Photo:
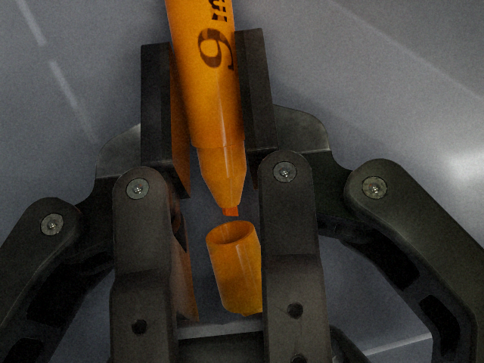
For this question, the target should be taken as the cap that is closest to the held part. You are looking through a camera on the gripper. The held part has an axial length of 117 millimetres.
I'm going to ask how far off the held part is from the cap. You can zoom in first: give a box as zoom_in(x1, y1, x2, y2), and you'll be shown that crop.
zoom_in(150, 130, 320, 300)
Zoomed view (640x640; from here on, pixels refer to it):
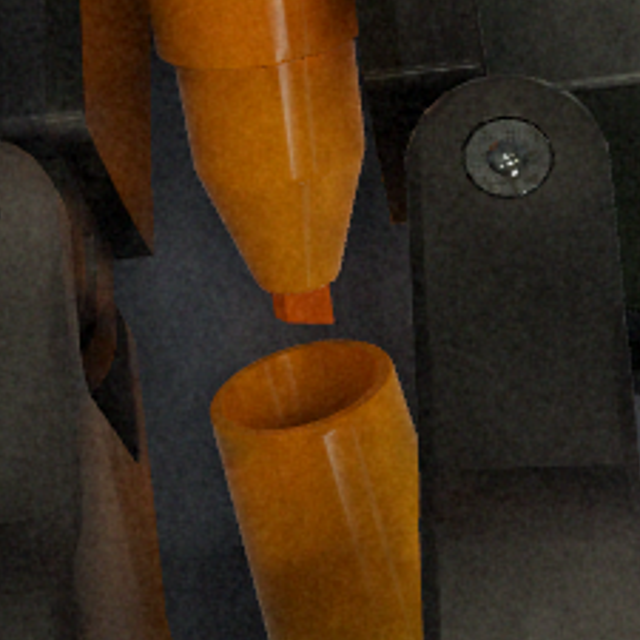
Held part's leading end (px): (311, 328)
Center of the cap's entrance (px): (300, 386)
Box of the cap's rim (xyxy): [222, 345, 379, 430]
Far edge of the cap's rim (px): (290, 351)
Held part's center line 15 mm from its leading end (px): (286, 163)
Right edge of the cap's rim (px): (378, 362)
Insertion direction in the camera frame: [0.25, 0.90, 0.37]
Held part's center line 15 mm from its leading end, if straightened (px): (264, 167)
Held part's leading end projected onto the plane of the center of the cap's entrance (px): (323, 370)

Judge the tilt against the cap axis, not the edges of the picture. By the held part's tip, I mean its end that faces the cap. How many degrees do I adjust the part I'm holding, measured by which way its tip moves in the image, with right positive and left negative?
7°

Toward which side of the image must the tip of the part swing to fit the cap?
Right

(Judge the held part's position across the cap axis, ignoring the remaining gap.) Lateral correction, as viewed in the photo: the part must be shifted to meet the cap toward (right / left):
Left

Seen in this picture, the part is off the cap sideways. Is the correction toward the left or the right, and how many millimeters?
Toward the left, 2.3 mm

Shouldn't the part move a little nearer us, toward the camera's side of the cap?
Yes

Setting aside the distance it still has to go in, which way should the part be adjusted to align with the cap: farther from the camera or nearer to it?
Nearer
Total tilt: 7°
